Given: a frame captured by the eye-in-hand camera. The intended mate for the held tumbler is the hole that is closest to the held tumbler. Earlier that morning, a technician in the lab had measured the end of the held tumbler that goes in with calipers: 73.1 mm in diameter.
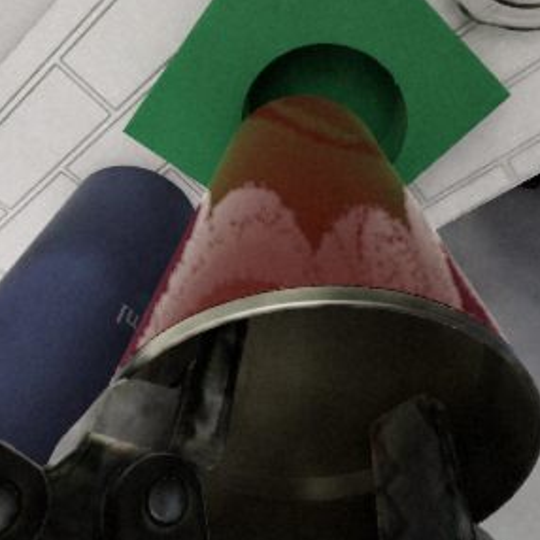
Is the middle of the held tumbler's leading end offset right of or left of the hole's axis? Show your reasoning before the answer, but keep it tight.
Leading end at (303, 169), hole at (324, 129)
Gap along the axis ≈ 4.8 mm
Pushed straight in, it lands at (303, 164)
Its miss has a component of 21.1 px left
Scale that way ≈ 2.18 px/mm
Offset = 21.1 / 2.18 = 9.7 mm
Answer: Left
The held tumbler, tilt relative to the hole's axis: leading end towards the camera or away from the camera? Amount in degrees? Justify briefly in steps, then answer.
Leading end at (303, 169)
50 mm back along its center line: (306, 225)
If it were straight, that would be at (300, 233)
The difference has a component of 7.5 px towards the camera
At about 2.19 px/mm, that's 7.5 / 2.19 = 3.4 mm
Its back end leans asin(3.4 / 50) = 4° that way, so its leading end points away from the camera
Answer: 4° away
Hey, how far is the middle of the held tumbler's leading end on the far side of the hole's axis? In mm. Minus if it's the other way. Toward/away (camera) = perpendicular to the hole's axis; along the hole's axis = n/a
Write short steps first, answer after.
Leading end at (303, 169), hole at (324, 129)
Gap along the axis ≈ 4.8 mm
Pushed straight in, it lands at (303, 164)
Its miss has a component of 34.3 px away from the camera
Scale that way ≈ 1.99 px/mm
Offset = 34.3 / 1.99 = 17.2 mm
Answer: 17.2
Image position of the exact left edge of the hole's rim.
(241, 129)
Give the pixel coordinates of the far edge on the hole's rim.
(323, 199)
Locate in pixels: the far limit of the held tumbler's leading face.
(304, 232)
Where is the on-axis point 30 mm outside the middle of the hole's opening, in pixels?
(325, 160)
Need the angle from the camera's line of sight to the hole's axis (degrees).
24
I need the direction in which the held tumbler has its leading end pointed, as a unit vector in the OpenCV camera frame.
[-0.05, -0.52, 0.85]
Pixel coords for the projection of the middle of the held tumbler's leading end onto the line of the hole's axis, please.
(324, 134)
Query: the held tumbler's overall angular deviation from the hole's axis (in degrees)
5
